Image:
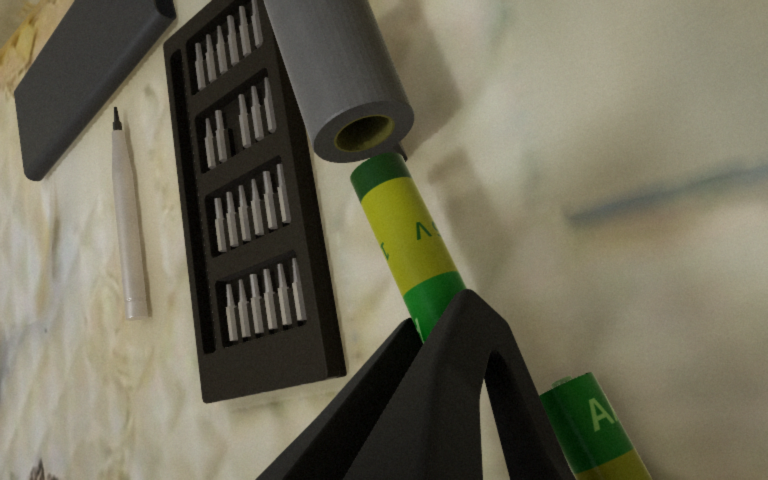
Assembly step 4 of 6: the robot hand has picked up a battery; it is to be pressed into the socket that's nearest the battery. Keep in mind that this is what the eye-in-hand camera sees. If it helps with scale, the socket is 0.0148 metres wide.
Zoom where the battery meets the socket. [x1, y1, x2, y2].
[220, 0, 570, 350]
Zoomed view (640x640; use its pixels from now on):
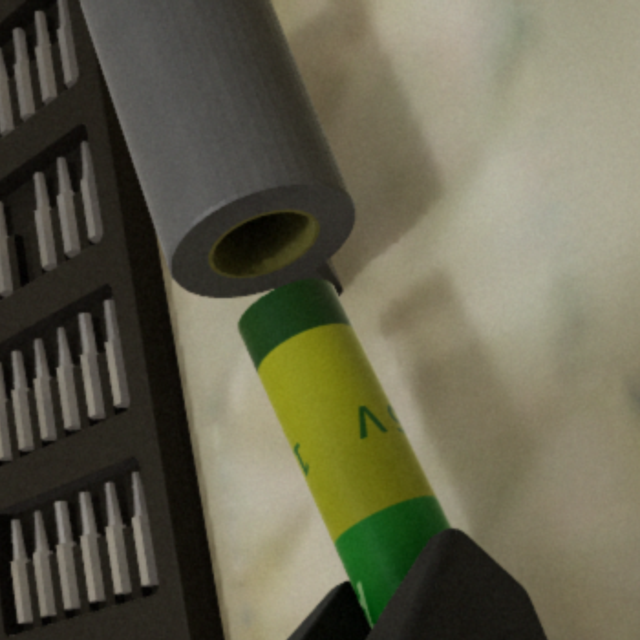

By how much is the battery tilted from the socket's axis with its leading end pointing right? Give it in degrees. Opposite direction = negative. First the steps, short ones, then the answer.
Leading end at (285, 308)
30 mm back along its center line: (378, 506)
If it were straight, that would be at (361, 513)
The difference has a component of 18.2 px right
At about 8.1 px/mm, that's 18.2 / 8.1 = 2.2 mm
Its tail end leans asin(2.2 / 30) = 4° that way, so its leading end points left
Final answer: -4

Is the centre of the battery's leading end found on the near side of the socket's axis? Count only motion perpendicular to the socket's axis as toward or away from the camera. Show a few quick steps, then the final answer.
Leading end at (285, 308), socket at (264, 245)
Gap along the axis ≈ 11.3 mm
Pushed straight in, it lands at (259, 237)
Its miss has a component of 8.5 px to the near side
Scale that way ≈ 3.67 px/mm
Offset = 8.5 / 3.67 = 2.3 mm
Final answer: Yes
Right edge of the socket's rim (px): (315, 226)
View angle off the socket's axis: 61 deg
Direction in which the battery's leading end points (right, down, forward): [-0.39, -0.86, 0.33]
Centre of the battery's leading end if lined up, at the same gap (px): (290, 314)
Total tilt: 4 deg
